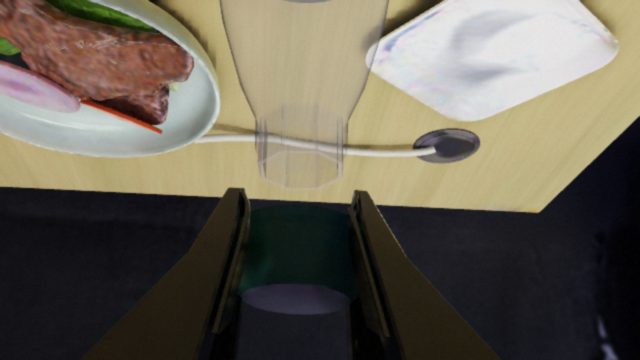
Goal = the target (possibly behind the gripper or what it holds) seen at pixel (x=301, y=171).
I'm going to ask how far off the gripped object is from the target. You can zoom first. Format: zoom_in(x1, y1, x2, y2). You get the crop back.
zoom_in(160, 80, 430, 350)
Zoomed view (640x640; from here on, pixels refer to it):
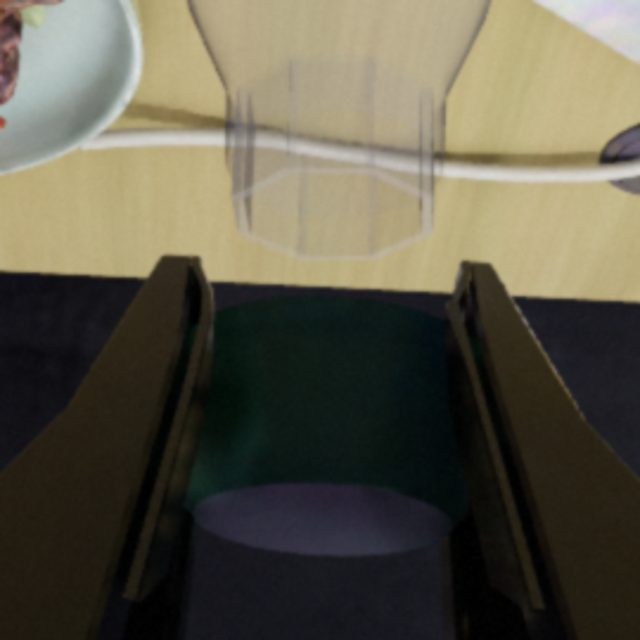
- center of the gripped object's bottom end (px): (332, 355)
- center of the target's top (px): (334, 216)
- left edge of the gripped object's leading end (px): (186, 348)
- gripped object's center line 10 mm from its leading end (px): (327, 442)
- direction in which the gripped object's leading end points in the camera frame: [0.04, -0.89, 0.45]
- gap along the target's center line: 18.8 mm
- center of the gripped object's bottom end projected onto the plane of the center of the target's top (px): (335, 204)
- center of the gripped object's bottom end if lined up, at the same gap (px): (331, 365)
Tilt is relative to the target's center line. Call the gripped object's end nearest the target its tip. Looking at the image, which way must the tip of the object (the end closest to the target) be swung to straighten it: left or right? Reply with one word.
left
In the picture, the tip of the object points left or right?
right
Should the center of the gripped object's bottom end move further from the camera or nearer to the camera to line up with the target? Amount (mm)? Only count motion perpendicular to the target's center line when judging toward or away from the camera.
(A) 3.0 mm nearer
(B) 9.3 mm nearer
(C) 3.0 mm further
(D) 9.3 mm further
C
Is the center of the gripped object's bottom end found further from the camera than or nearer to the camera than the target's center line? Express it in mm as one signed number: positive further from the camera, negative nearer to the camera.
-3.0
